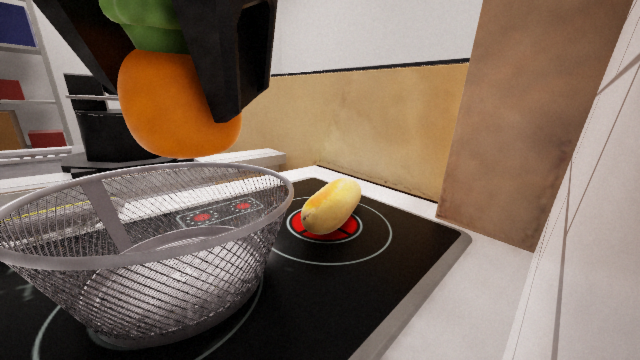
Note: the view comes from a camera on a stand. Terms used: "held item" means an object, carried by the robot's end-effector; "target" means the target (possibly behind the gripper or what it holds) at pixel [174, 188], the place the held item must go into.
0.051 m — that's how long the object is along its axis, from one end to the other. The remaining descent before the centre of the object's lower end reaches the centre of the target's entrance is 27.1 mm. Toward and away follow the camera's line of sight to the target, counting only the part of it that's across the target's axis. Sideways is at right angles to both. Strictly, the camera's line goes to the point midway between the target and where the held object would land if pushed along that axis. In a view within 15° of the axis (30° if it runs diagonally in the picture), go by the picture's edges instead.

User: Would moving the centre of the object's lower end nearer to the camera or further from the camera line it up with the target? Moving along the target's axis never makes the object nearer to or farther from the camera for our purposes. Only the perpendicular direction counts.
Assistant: further

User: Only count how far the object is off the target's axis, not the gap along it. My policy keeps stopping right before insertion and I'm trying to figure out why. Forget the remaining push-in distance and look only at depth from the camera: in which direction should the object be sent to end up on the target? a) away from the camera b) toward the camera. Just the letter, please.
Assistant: a
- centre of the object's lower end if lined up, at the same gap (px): (166, 137)
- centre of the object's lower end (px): (194, 145)
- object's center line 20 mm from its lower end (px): (185, 95)
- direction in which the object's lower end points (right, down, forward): [-0.09, 0.87, 0.48]
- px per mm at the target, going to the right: 2.2

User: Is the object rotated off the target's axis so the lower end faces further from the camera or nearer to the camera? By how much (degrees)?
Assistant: 10° further

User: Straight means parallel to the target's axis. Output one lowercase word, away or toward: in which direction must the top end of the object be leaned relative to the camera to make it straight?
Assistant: away
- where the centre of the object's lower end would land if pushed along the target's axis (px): (201, 204)
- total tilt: 11°
